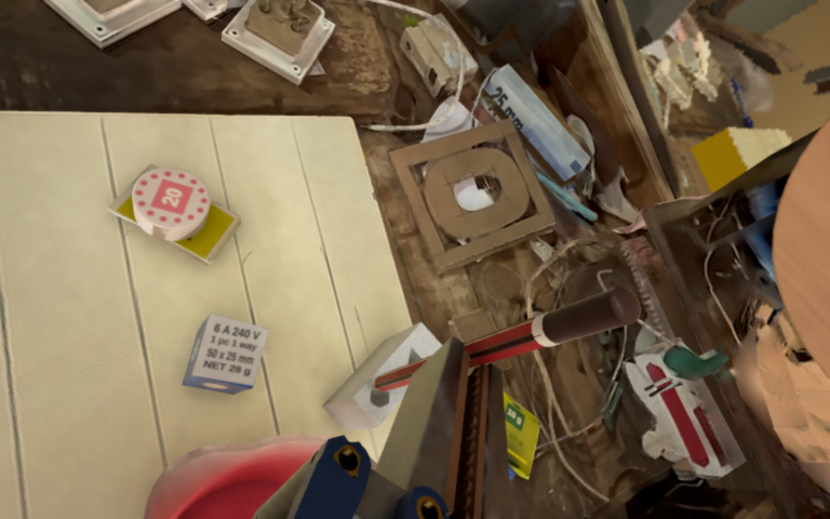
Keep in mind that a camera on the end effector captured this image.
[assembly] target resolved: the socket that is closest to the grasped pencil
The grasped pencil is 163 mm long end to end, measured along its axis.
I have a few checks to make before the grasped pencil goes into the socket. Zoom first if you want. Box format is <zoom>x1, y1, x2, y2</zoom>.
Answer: <zoom>320, 320, 430, 430</zoom>
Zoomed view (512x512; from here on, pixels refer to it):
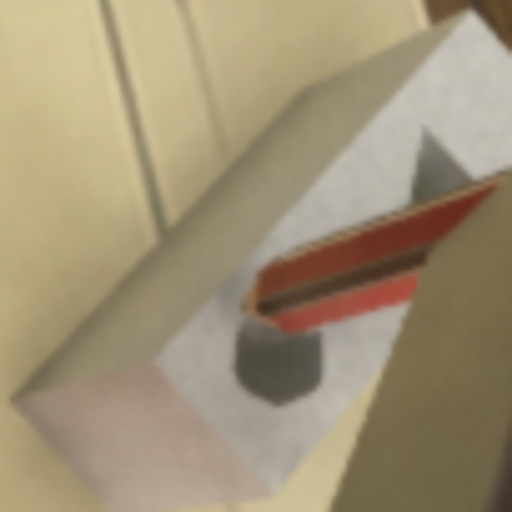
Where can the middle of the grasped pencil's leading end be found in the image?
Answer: (242, 308)
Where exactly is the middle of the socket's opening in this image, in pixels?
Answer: (279, 353)
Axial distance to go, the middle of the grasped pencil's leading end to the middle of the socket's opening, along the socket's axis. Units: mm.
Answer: 0.9 mm
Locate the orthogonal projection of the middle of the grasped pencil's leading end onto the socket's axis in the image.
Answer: (283, 353)
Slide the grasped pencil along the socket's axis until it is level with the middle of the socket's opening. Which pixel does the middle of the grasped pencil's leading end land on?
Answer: (239, 309)
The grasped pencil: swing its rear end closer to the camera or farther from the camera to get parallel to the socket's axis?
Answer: farther
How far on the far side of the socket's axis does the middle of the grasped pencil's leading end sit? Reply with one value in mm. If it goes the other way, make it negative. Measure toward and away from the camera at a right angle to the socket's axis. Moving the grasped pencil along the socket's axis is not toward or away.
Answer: -3.3
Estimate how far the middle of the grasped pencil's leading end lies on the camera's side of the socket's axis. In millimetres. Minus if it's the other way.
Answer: 3.3
